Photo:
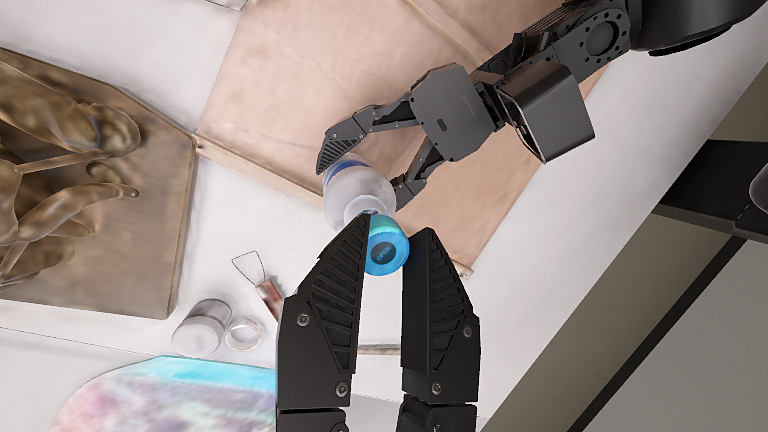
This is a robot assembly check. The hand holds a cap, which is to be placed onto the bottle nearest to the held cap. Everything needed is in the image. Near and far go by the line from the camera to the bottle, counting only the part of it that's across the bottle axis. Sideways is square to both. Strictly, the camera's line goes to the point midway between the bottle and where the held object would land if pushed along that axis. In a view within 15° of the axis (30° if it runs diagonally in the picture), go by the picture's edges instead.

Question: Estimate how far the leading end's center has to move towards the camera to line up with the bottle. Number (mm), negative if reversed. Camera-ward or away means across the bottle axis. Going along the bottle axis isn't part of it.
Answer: -2.6
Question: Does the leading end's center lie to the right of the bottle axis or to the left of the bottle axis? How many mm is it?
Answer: 0.0 mm
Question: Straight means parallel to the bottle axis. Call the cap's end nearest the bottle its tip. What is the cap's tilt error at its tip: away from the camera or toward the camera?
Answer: The tip is off by 4° toward the camera.
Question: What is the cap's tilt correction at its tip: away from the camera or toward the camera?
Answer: The tip needs 4° away from the camera.
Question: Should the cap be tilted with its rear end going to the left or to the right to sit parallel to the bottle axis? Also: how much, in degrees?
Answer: 0°
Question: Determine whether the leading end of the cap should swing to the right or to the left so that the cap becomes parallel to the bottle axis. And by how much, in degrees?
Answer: 0°
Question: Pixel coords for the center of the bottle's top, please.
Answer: (369, 224)
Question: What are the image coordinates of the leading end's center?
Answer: (376, 238)
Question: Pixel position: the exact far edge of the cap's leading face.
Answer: (385, 258)
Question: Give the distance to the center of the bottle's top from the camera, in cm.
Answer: 18.0 cm
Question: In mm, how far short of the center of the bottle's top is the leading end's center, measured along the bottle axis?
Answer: 30.2 mm
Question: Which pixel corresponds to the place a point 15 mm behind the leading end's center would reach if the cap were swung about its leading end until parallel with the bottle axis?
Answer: (381, 250)
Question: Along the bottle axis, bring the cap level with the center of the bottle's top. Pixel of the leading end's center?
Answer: (368, 221)
